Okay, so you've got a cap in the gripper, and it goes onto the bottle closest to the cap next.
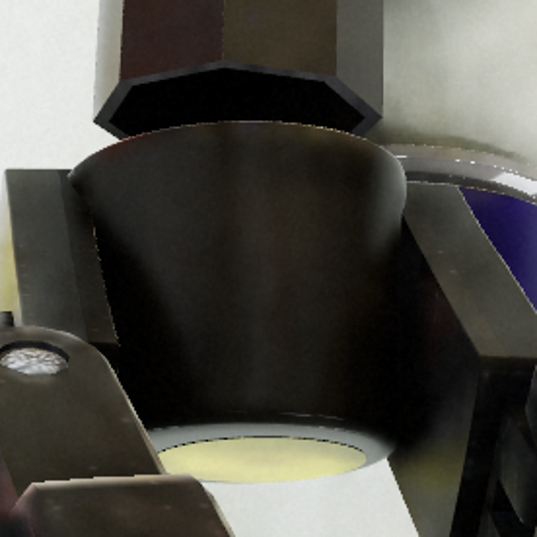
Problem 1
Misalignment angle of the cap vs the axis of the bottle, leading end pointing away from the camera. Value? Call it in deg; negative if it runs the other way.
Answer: 0
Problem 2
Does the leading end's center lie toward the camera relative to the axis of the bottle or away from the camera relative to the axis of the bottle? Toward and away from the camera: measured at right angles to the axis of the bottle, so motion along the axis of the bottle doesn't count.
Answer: Away
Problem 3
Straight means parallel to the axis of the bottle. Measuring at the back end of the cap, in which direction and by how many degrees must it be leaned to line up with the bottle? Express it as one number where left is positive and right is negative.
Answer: +3°
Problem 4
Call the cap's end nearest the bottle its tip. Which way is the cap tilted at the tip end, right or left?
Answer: Left
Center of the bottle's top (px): (235, 119)
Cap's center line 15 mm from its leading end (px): (236, 336)
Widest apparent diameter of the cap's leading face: 340 px
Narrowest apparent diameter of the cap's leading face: 120 px
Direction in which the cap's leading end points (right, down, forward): [0.02, -0.96, 0.30]
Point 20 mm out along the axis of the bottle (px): (228, 328)
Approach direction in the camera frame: [0.07, -0.96, 0.28]
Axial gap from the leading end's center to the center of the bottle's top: 4 mm
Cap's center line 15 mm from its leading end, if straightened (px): (227, 337)
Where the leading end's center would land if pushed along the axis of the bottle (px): (233, 145)
